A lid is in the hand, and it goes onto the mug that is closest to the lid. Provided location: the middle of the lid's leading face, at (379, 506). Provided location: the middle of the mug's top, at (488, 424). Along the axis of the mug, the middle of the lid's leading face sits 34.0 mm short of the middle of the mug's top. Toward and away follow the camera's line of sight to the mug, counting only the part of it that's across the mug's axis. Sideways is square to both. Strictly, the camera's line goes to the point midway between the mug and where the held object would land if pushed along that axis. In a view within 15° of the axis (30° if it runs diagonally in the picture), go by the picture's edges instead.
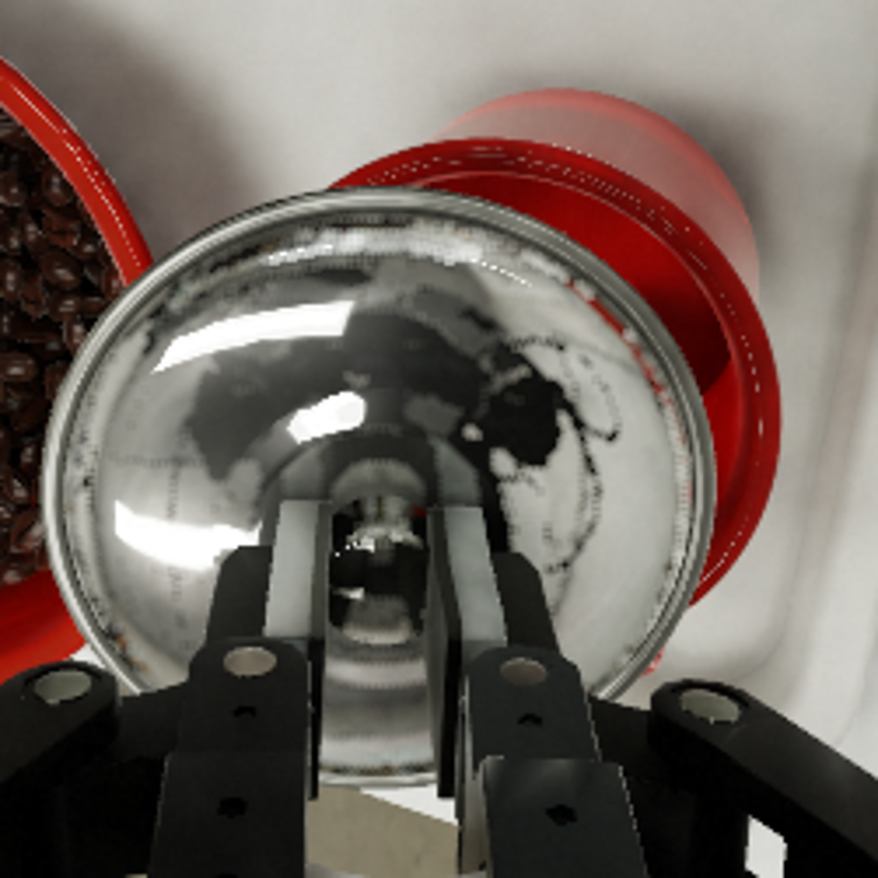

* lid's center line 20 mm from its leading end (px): (381, 578)
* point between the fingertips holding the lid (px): (380, 564)
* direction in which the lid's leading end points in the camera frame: [-0.01, -0.35, 0.94]
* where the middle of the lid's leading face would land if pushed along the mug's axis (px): (434, 414)
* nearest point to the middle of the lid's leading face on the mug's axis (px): (440, 519)
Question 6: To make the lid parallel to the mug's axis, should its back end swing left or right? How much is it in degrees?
left, 15°
